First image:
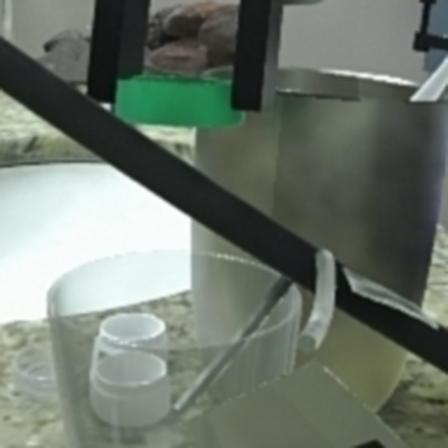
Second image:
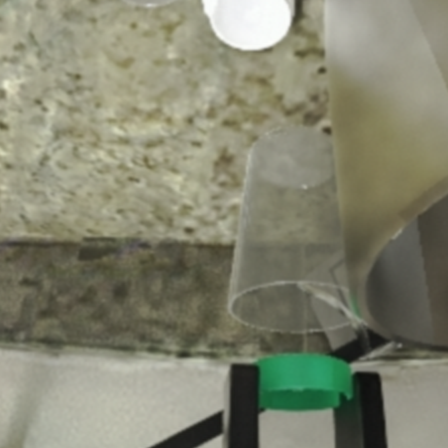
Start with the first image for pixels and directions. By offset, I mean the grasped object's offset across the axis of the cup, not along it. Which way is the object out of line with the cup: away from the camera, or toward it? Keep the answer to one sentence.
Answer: It is out of line away from the camera.
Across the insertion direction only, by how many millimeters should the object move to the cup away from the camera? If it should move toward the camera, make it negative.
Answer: -31.0 mm
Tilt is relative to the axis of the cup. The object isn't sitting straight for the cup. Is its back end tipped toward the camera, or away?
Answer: Away
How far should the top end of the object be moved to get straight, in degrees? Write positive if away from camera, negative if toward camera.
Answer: -4°
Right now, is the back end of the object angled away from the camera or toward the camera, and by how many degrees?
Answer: Away from the camera, 4 degrees
